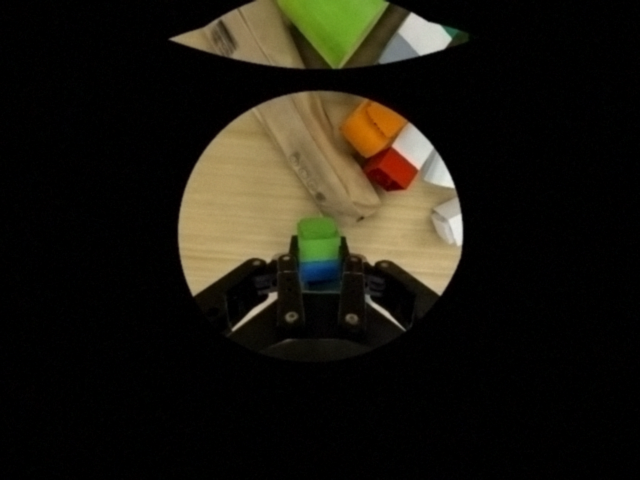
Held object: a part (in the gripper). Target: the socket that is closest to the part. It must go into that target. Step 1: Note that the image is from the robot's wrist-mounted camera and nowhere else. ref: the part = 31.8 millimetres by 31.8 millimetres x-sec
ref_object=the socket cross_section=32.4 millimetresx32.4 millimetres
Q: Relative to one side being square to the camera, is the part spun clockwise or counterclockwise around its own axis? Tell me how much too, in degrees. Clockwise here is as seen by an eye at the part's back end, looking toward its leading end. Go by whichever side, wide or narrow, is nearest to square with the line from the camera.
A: Counterclockwise, 6°

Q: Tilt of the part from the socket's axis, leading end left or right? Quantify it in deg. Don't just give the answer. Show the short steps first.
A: Leading end at (318, 268)
30 mm back along its center line: (317, 238)
If it were straight, that would be at (309, 238)
The difference has a component of 7.3 px right
At about 1.23 px/mm, that's 7.3 / 1.23 = 5.9 mm
Its back end leans asin(5.9 / 30) = 11° that way, so its leading end points left
Answer: Left, 11°

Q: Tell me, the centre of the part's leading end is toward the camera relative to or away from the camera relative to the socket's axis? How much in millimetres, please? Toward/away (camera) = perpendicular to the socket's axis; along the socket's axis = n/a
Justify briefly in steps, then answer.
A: Leading end at (318, 268), socket at (321, 278)
Gap along the axis ≈ 11.6 mm
Pushed straight in, it lands at (320, 279)
Its miss has a component of 0.2 px toward the camera
Scale that way ≈ 0.64 px/mm
Offset = 0.2 / 0.64 = 0.3 mm
Answer: Toward, 0.3 mm

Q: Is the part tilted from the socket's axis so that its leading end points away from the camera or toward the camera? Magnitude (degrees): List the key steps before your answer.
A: If it were straight, the part would be seen about 58° from end-on
It's seen about 53° from end-on
Its back end leans 58 - 53 = 5° toward the camera, so its leading end points away from the camera
Answer: Away, 5°

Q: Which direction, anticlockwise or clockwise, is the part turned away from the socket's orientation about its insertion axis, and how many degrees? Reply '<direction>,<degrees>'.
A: anticlockwise,6

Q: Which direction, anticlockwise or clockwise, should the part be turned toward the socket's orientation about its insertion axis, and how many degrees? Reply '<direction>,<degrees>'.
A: clockwise,6
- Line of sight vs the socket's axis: 55°
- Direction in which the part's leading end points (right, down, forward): [0.01, 0.87, 0.49]
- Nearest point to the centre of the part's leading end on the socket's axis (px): (318, 268)
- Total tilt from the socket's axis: 13°
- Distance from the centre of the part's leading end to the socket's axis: 0.6 mm
